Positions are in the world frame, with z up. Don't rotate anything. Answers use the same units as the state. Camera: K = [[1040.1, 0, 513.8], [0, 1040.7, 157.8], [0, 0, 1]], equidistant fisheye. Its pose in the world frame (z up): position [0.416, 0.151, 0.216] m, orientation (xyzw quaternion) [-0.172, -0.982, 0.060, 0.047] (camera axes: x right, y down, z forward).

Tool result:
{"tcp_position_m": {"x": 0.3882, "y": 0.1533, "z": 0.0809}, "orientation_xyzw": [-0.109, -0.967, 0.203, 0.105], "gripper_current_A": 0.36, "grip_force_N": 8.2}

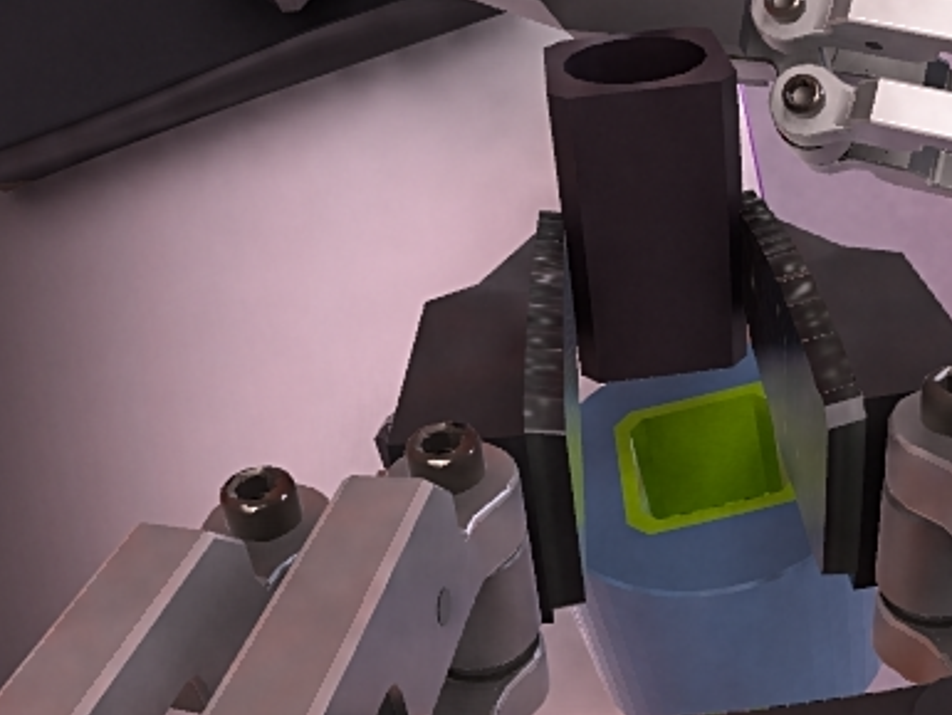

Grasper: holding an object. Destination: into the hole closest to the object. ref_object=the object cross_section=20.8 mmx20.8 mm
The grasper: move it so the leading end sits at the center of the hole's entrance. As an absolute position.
{"x": 0.3838, "y": 0.1737, "z": 0.0647}
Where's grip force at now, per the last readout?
8.2 N
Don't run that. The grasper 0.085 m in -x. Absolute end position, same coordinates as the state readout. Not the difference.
{"x": 0.3032, "y": 0.1533, "z": 0.0809}
